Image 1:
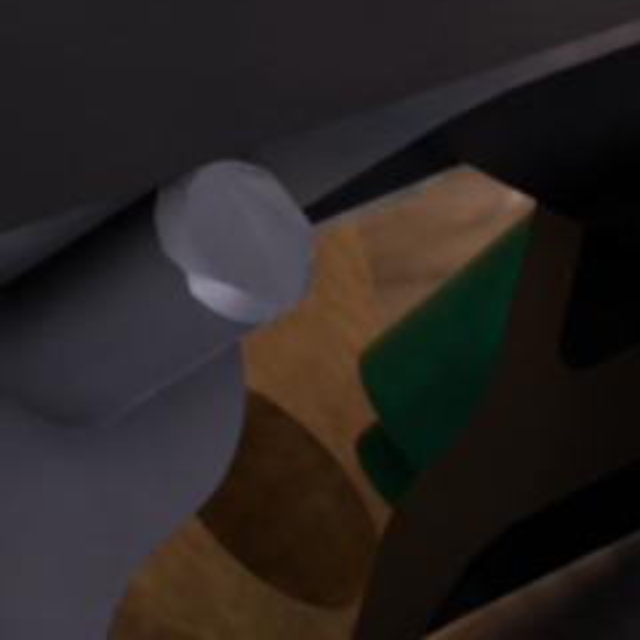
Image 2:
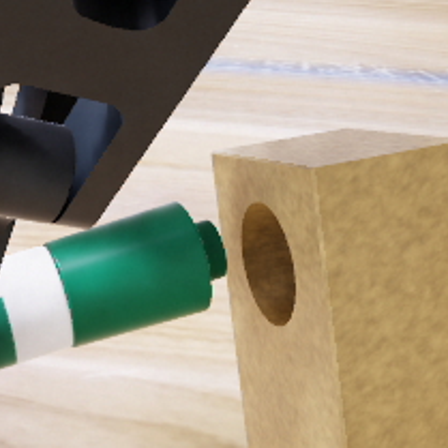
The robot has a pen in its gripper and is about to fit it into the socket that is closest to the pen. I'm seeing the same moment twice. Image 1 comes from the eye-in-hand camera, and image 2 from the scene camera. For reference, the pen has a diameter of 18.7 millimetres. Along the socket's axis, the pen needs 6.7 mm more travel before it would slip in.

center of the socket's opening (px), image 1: (275, 490)
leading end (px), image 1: (402, 487)
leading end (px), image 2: (216, 247)
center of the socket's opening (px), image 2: (267, 264)
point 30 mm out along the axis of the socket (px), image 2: (91, 302)
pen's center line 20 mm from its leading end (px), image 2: (100, 282)
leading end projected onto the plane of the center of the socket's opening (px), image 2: (253, 240)
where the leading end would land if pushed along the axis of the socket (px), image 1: (332, 547)

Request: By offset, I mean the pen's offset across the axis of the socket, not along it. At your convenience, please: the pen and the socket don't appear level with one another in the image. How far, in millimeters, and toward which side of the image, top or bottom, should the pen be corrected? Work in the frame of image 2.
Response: Toward the bottom, 4.4 mm

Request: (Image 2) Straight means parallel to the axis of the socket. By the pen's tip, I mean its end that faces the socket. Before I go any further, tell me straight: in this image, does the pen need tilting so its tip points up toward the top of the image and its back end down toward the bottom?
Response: No

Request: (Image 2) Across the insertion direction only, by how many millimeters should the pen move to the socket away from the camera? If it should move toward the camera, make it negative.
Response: -3.8 mm

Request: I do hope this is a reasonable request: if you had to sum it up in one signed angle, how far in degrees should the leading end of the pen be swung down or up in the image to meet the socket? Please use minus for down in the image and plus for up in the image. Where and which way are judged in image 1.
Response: +2°

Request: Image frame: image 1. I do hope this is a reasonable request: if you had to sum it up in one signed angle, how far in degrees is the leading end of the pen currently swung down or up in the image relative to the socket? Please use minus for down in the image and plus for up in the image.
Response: -2°

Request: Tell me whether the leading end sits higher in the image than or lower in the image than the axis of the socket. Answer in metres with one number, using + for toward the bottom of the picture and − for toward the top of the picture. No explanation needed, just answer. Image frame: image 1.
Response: +0.0058
